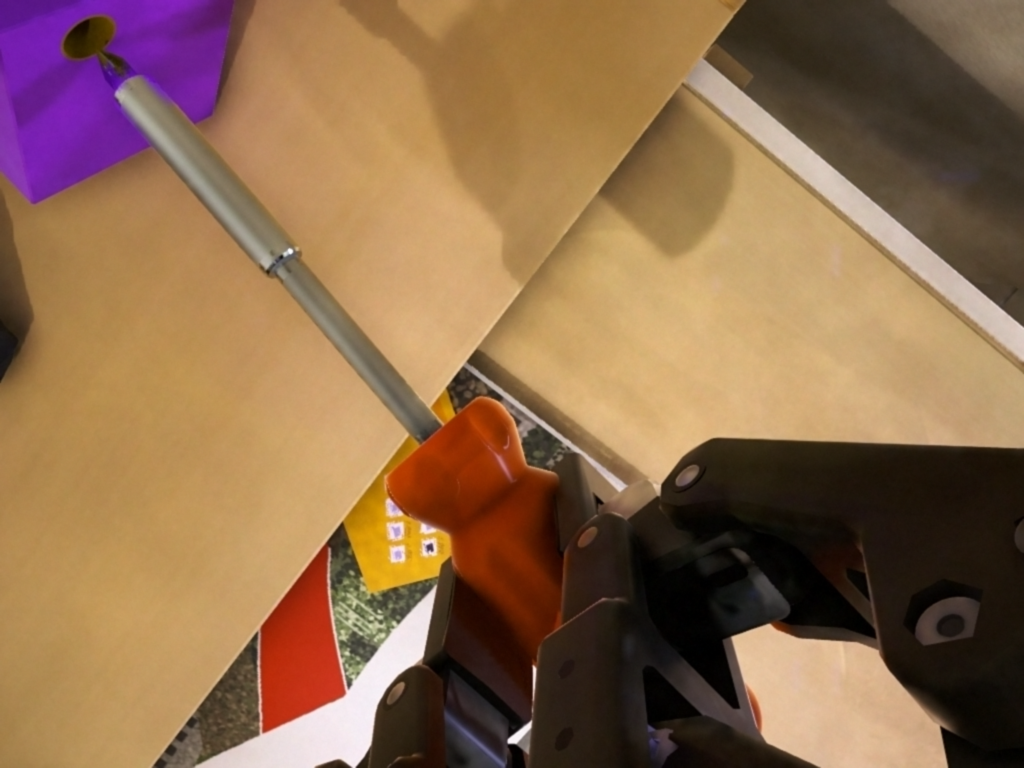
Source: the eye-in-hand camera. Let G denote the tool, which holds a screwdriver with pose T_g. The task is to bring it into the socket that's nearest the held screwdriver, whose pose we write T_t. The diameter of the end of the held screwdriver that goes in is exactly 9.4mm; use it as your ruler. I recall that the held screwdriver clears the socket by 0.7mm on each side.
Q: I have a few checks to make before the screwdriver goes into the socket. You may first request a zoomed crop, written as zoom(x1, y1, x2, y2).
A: zoom(0, 0, 230, 230)
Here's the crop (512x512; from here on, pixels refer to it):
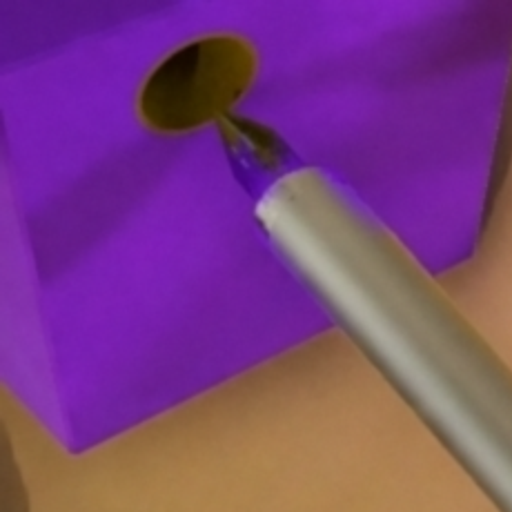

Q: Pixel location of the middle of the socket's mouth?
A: (198, 84)

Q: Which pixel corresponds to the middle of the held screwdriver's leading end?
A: (218, 112)

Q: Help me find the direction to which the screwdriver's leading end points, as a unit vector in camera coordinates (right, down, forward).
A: [-0.66, -0.75, 0.00]

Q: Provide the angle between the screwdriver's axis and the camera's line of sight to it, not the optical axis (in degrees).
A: 53

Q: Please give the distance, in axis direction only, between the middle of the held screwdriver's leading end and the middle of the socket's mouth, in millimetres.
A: 1.1

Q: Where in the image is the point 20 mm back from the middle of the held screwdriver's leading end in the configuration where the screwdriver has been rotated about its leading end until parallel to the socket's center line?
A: (375, 287)

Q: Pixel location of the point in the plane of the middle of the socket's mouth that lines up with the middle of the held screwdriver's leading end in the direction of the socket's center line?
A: (209, 102)

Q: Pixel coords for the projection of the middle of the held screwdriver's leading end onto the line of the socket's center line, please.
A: (207, 94)

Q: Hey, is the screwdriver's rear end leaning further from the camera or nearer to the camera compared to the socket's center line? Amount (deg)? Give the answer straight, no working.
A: 8° nearer

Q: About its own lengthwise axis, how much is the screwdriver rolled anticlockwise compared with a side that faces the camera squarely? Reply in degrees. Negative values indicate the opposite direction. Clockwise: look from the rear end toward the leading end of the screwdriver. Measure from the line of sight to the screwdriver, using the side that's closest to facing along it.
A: -24

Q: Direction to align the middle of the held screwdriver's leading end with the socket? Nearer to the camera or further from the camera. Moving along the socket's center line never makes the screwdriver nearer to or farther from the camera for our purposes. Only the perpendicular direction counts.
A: Nearer
